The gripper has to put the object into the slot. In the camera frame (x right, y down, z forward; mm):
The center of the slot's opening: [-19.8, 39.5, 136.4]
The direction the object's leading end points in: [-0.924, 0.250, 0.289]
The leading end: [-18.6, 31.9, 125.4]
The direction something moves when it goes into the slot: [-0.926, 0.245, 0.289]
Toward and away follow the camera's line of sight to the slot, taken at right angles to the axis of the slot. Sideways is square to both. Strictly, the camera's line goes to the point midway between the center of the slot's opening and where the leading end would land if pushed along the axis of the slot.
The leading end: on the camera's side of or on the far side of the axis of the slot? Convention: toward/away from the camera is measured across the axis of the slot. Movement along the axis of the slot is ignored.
Camera's side

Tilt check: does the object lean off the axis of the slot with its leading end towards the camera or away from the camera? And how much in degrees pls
Away, 0.1°

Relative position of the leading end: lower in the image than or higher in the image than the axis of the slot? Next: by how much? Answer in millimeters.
Higher, 5 mm
